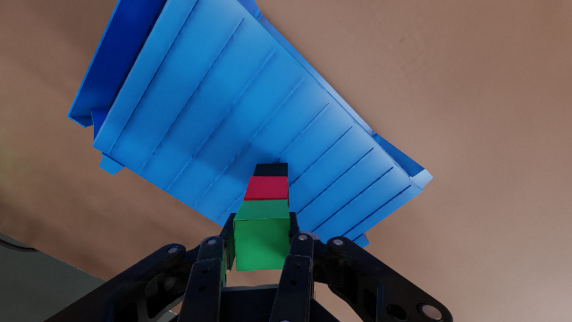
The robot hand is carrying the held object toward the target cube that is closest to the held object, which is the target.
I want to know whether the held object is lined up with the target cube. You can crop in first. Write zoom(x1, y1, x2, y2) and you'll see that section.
zoom(200, 200, 300, 300)
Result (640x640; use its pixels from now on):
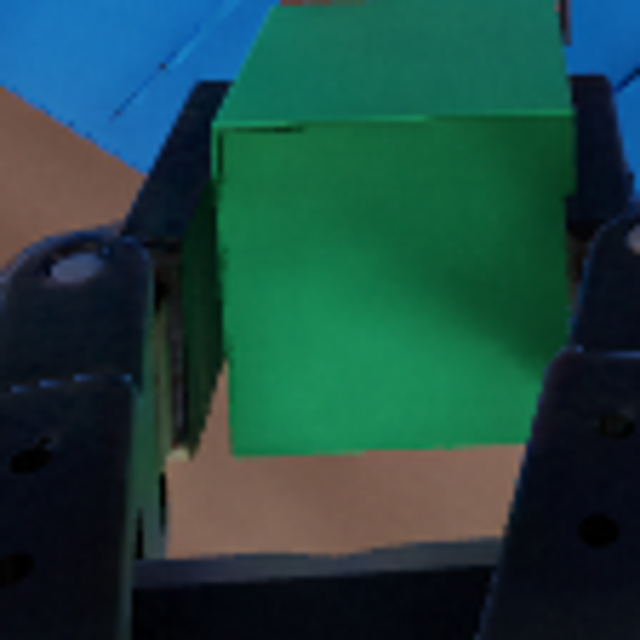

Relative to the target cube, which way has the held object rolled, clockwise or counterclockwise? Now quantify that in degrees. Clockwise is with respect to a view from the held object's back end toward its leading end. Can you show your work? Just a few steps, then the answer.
Across its leading end, its midline runs from (278, 139) to (559, 128)
Matched to the target cube, that would run from (278, 137) to (559, 130)
So it's rolled about 1° counterclockwise
Answer: 1° counterclockwise

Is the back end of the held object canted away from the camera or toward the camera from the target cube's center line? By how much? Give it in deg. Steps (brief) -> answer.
If it were straight, the held object would be seen about 42° from end-on
It's seen about 25° from end-on
Its back end leans 42 - 25 = 17° toward the camera, so its leading end points away from the camera
Answer: 17° toward

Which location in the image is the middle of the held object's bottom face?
(419, 133)

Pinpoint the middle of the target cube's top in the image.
(423, 97)

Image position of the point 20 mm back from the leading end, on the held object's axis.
(409, 212)

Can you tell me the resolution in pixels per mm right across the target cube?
7.7

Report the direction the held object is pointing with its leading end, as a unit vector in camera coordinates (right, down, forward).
[-0.04, -0.14, 0.99]

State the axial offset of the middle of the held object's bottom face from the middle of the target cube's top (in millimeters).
6.9

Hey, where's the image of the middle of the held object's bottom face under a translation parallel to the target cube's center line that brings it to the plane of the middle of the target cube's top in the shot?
(424, 96)

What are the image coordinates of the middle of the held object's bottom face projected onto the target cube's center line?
(418, 134)

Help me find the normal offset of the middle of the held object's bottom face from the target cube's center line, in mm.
0.1
